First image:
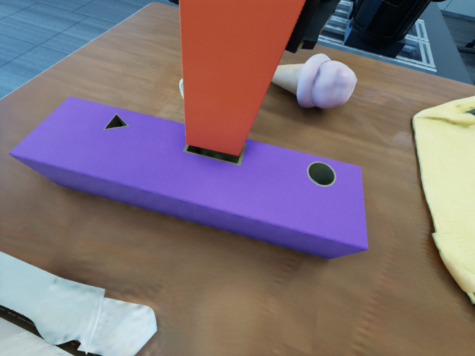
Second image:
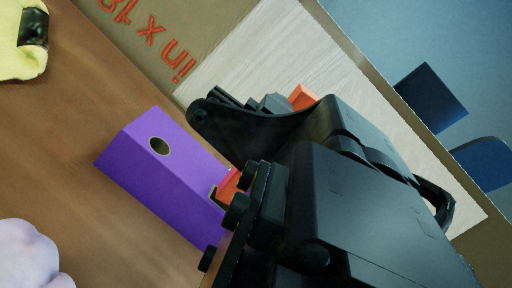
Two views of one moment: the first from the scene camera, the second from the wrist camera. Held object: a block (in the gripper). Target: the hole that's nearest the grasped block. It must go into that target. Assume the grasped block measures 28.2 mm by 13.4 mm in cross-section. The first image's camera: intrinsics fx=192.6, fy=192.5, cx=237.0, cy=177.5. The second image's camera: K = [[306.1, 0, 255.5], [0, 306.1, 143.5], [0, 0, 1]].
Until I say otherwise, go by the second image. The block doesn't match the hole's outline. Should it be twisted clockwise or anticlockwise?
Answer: clockwise
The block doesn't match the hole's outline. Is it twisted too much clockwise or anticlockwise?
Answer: anticlockwise
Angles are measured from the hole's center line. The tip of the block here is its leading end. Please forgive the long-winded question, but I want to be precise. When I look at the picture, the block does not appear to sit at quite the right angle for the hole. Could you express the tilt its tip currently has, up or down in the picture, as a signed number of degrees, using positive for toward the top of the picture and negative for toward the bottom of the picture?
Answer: -9°
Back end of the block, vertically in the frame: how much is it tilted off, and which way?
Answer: 9°, up
